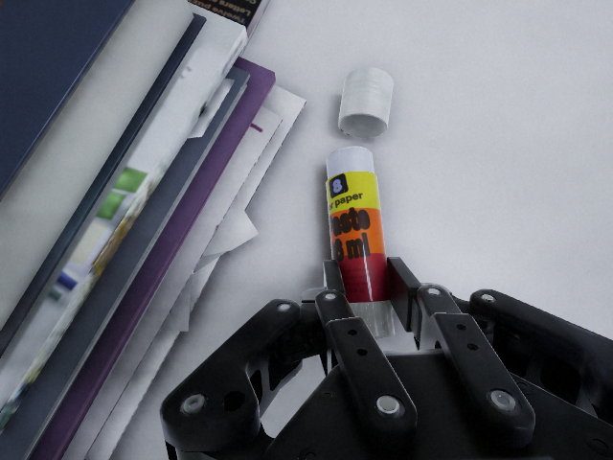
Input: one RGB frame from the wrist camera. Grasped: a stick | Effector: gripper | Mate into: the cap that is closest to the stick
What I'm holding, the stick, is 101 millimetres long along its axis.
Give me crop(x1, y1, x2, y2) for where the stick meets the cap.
crop(200, 20, 500, 320)
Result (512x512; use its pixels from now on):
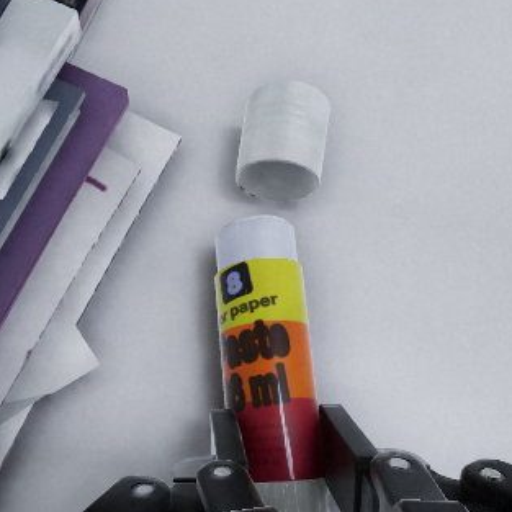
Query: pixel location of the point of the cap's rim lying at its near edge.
(280,161)
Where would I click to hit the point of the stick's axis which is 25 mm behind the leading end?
(260,299)
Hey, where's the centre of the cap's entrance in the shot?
(276,182)
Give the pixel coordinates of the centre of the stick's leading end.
(253,230)
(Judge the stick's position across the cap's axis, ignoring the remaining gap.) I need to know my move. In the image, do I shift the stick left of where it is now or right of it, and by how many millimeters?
Right of it, 5.5 mm
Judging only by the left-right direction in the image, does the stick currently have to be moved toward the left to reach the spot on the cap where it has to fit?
No
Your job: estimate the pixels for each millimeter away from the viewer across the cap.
1.5
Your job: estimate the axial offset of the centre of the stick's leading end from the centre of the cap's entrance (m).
0.0180 m
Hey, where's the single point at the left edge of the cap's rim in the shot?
(237,178)
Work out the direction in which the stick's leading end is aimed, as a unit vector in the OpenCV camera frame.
[-0.06, -0.98, 0.20]
